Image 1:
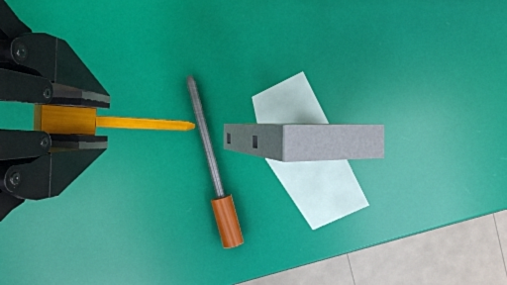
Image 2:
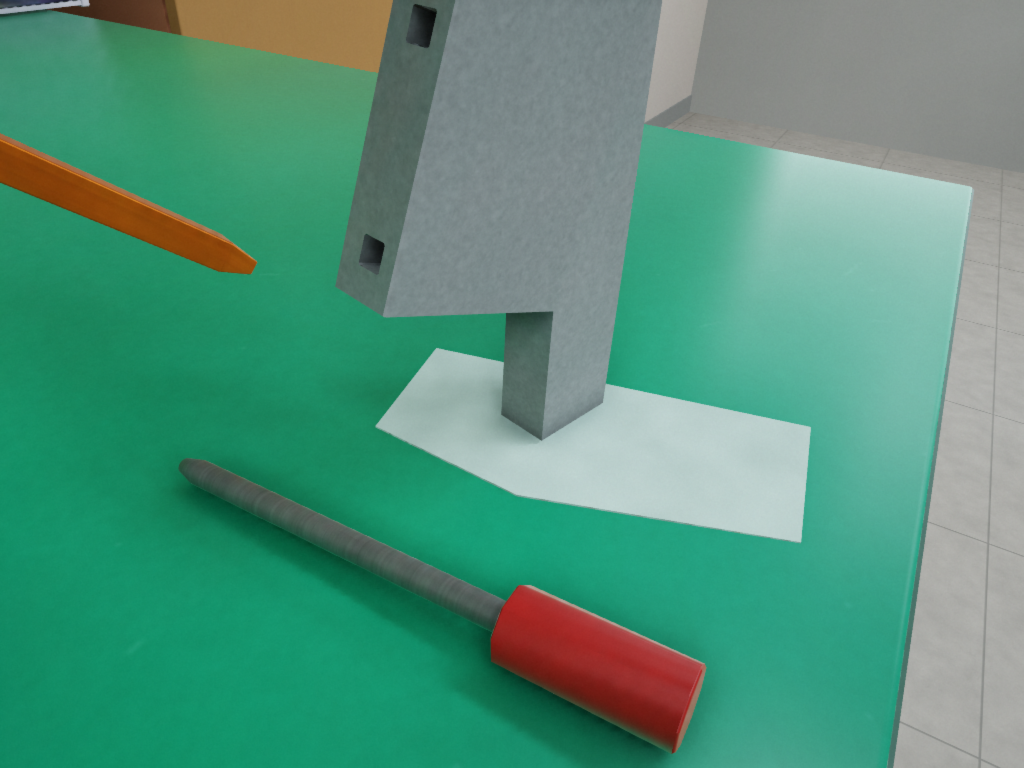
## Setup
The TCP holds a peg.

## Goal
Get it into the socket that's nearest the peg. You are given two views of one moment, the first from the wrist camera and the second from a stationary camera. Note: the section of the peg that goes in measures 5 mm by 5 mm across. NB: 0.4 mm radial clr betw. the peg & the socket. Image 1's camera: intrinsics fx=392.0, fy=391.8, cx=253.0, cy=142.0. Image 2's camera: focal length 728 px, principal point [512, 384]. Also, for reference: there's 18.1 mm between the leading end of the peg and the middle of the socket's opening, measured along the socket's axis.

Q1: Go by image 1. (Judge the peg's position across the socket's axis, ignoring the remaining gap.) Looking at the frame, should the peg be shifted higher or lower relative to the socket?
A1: Lower
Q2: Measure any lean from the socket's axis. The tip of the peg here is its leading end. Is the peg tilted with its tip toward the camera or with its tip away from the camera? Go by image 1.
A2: It's tilted 20° with its tip away from the camera.
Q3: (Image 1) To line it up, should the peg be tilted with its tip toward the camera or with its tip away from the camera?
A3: Tilt it 20° with its tip toward the camera.
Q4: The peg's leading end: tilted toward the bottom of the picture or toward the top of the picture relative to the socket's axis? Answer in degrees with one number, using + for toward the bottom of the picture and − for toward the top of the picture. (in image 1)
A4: 2
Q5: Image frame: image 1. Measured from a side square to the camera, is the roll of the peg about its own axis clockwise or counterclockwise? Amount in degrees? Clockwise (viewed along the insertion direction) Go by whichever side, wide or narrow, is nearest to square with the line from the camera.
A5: Unclear from this view: somewhere between 24 degrees clockwise and 27 degrees counterclockwise. I'd look again from closer, or from another side.
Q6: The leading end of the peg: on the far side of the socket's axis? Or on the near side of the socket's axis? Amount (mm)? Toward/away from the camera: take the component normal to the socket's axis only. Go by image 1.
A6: far side, 5 mm
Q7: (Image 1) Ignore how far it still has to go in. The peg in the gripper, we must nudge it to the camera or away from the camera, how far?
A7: To the camera, 5 mm.
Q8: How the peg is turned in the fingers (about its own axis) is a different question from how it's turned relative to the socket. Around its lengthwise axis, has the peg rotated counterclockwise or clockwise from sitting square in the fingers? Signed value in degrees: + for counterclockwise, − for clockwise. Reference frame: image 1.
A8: -1
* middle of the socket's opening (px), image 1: [228, 138]
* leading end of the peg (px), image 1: [193, 125]
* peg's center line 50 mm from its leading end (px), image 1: [100, 121]
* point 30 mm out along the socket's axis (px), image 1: [173, 139]
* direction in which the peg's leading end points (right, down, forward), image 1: [0.74, 0.01, 0.67]
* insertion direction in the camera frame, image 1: [0.92, -0.02, 0.38]
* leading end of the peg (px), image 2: [251, 266]
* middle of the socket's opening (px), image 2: [371, 254]
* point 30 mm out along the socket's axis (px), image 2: [205, 246]
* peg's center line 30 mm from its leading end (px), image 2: [58, 183]
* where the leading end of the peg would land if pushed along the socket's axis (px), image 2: [342, 268]
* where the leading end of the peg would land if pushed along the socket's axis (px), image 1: [225, 125]
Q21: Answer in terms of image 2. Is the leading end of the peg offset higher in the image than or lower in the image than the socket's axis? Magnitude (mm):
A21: lower, 3 mm
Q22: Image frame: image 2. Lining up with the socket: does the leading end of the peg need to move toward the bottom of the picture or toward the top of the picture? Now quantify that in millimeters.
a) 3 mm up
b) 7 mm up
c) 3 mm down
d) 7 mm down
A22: a
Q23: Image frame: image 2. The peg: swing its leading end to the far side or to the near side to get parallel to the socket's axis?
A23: near side
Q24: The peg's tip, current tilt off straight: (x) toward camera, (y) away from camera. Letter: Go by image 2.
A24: y
